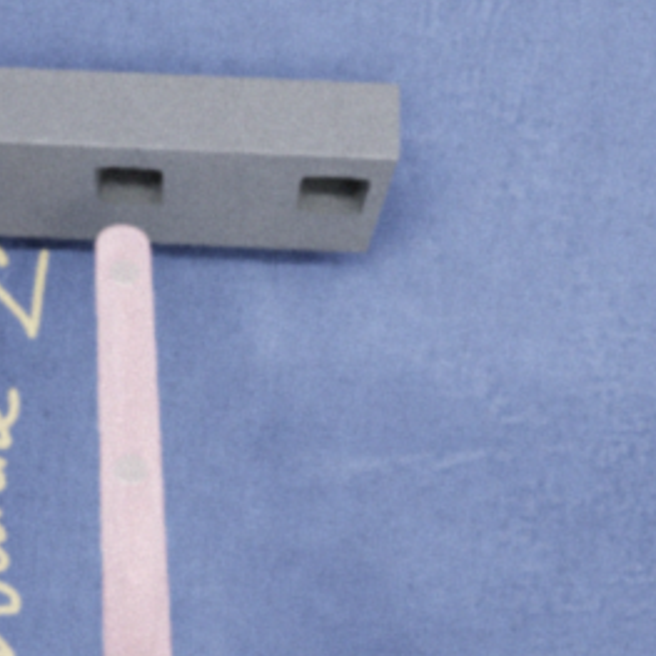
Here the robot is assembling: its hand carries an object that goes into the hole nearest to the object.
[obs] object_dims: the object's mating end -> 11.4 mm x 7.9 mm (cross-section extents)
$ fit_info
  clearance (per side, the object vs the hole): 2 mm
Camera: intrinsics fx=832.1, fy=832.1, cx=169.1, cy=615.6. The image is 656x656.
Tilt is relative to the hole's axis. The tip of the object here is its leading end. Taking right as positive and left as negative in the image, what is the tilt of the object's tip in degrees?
-5.3°
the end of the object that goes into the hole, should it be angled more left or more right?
right
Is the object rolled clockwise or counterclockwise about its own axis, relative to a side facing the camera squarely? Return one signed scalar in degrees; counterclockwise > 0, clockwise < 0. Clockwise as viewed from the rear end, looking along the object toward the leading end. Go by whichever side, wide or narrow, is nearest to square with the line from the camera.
-3.3
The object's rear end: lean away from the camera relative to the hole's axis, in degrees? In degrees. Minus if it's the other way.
-8.5
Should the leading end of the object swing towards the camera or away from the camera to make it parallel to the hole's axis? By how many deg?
8.5° towards
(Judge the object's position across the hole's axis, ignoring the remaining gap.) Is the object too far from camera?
No
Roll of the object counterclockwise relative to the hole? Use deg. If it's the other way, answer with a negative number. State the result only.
-5.6
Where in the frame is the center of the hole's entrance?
[129, 186]
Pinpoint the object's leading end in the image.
[122, 237]
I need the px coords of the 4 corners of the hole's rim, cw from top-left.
[93, 166], [162, 169], [163, 206], [98, 203]
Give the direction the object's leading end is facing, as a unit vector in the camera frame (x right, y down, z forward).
[-0.05, -0.94, 0.34]
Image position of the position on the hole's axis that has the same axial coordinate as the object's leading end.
[123, 261]
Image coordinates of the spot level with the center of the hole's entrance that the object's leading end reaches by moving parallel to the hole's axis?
[128, 159]
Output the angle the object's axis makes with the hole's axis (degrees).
9.9
